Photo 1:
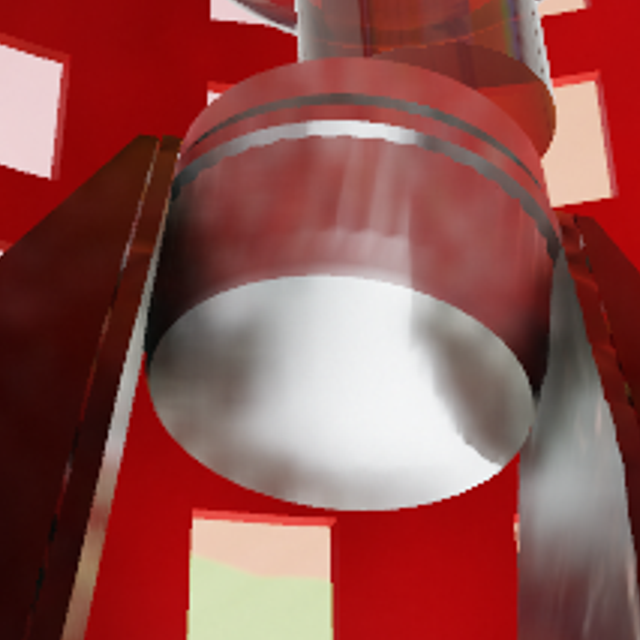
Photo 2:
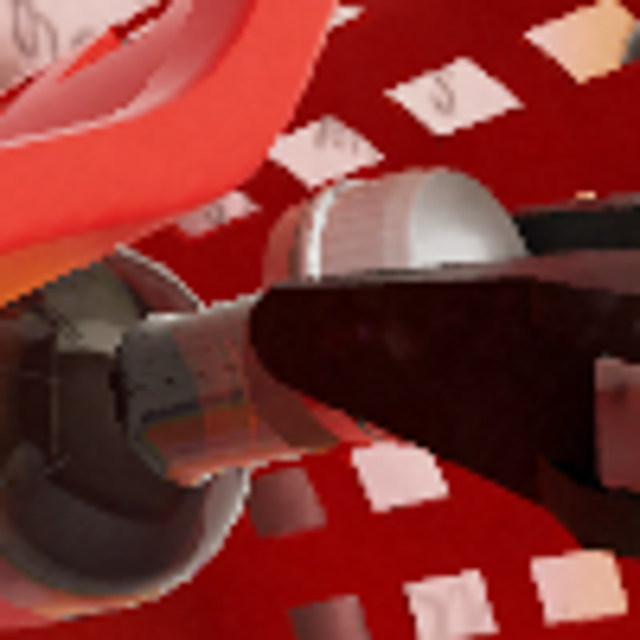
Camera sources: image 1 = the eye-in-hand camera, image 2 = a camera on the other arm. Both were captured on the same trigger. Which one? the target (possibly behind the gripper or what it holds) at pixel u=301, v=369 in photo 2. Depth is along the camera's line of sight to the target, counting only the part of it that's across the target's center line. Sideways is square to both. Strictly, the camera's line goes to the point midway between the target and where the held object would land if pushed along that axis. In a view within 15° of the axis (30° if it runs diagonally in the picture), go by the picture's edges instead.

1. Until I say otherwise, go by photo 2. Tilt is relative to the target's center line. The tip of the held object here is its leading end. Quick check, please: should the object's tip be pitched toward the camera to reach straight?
No
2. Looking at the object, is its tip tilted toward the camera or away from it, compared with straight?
toward
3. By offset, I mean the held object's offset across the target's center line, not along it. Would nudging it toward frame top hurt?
Yes
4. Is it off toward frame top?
Yes
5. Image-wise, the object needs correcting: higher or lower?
Lower
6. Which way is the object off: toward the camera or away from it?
Away from the camera, 3.4 mm.
